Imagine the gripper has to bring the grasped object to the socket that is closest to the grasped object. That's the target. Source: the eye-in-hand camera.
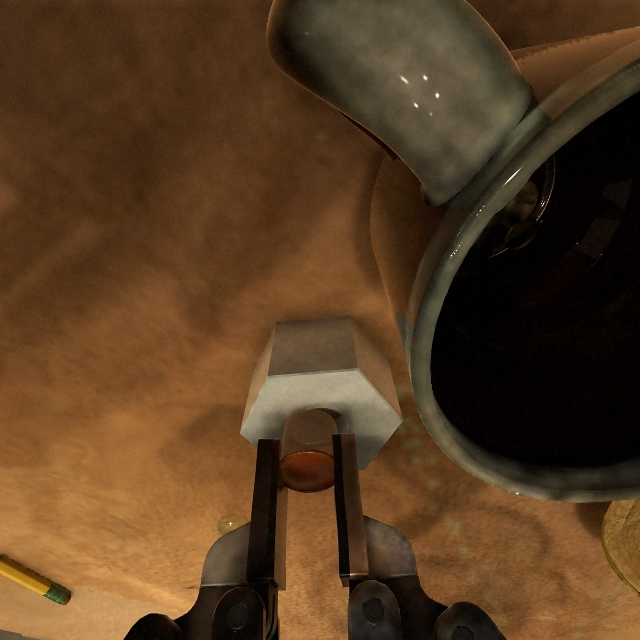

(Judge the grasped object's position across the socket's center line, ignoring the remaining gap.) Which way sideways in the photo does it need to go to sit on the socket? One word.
right
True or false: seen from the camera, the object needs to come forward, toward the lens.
False
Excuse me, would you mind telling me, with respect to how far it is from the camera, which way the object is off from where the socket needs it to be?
Too near the camera
